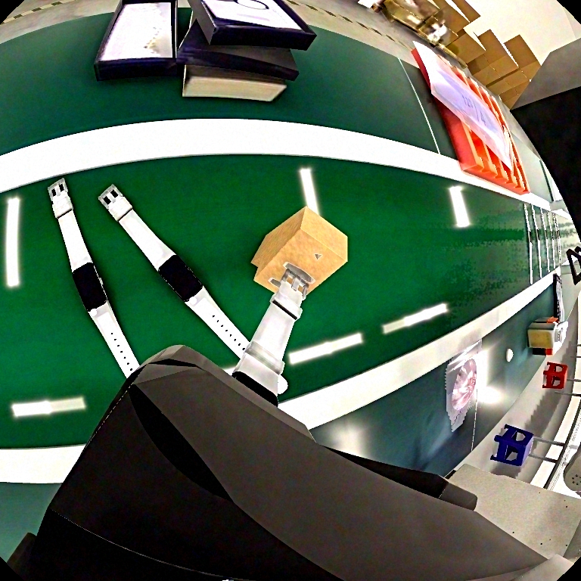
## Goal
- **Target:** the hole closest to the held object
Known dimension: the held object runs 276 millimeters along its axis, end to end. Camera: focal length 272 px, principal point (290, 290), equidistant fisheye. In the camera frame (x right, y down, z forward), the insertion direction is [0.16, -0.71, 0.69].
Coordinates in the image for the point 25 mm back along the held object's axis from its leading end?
(289, 295)
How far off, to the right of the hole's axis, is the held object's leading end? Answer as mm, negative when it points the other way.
-0.5
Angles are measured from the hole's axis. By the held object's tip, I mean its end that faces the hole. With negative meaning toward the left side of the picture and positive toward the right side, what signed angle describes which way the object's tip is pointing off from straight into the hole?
+7°
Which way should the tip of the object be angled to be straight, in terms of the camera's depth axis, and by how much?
Toward the camera, 12°
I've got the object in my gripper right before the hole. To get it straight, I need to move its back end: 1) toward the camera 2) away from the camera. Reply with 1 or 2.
2
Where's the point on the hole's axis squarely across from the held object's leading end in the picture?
(299, 277)
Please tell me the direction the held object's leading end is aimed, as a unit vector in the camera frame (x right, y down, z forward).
[0.25, -0.52, 0.82]
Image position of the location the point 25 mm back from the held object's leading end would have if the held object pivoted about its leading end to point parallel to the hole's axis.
(293, 302)
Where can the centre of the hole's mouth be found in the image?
(300, 272)
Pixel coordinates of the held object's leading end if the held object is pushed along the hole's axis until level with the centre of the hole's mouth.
(299, 272)
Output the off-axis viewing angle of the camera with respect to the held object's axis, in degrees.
32
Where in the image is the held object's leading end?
(298, 276)
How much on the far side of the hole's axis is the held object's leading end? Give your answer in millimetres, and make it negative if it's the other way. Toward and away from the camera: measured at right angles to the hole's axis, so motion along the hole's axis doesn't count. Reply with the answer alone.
-0.6
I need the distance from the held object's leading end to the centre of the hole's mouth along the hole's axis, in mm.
5.3
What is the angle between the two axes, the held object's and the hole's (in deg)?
14
